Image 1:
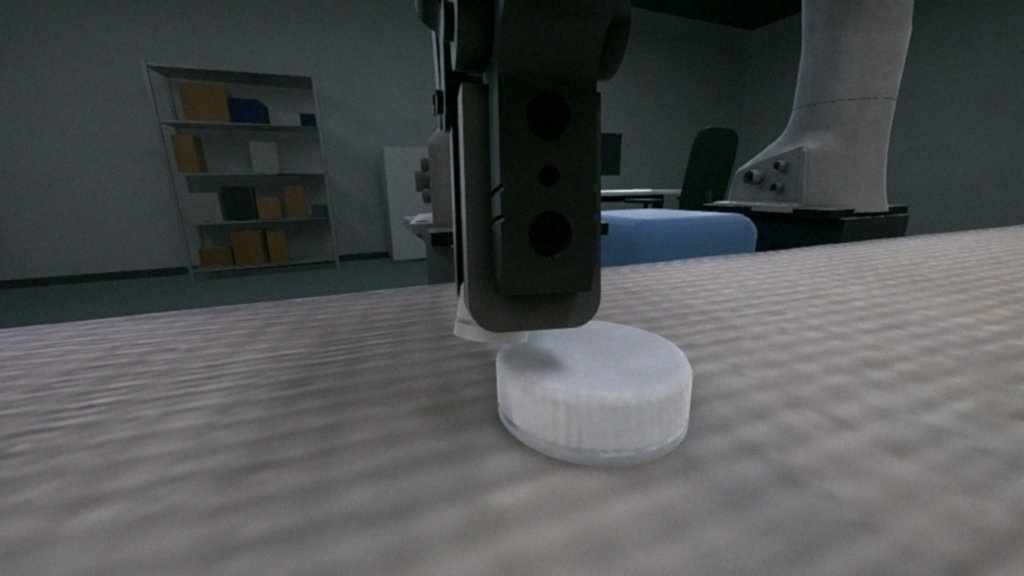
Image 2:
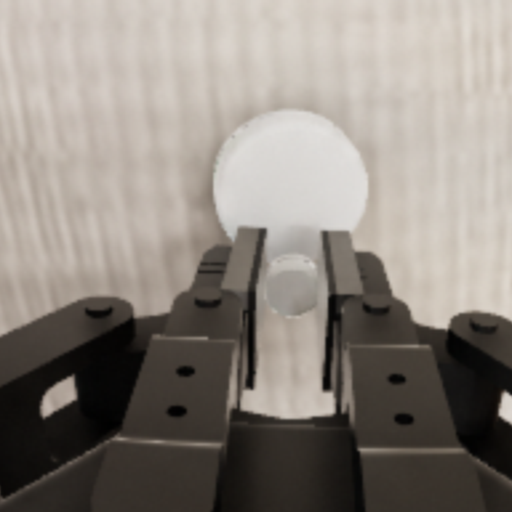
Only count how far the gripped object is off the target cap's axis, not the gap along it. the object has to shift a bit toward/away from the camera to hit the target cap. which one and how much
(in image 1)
away, 5.8 mm
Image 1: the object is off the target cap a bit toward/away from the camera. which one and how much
toward, 5.8 mm
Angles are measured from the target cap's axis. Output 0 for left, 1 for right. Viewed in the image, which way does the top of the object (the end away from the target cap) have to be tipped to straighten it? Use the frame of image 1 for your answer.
0
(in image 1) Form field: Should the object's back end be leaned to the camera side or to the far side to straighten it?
The back end should be leaned 13° to the camera side.
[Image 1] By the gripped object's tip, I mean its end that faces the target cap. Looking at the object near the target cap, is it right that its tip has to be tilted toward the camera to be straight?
No
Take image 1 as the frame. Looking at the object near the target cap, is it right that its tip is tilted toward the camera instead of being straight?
Yes
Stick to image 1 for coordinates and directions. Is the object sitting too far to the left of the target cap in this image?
Yes
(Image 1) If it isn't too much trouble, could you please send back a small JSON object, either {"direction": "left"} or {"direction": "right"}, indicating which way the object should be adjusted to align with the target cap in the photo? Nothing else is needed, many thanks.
{"direction": "right"}
